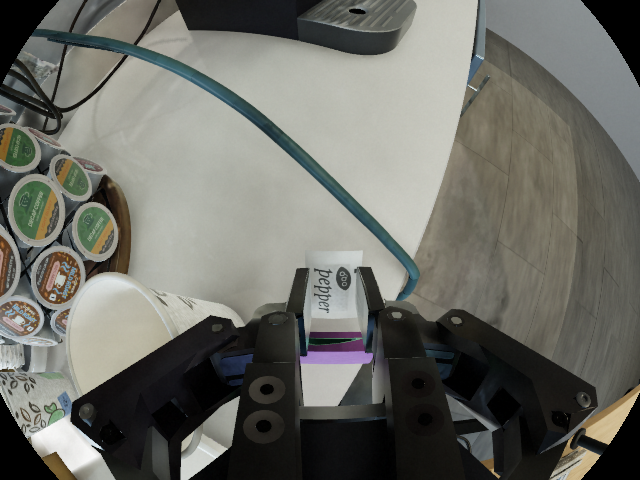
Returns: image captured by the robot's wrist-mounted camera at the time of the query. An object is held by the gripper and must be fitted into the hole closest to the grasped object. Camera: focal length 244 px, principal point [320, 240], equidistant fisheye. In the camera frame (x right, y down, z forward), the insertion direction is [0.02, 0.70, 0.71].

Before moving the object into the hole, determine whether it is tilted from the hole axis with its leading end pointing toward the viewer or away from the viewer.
toward
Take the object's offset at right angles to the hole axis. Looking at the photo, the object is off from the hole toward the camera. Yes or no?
No
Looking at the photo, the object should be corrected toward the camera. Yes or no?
Yes
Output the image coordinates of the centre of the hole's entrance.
[330, 341]
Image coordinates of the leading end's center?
[332, 318]
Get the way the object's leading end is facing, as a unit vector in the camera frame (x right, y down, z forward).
[0.00, 0.95, 0.32]
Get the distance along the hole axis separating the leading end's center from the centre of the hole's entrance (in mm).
4 mm
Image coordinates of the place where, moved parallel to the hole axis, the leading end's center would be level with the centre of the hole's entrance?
[332, 321]
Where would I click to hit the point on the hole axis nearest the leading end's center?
[330, 338]
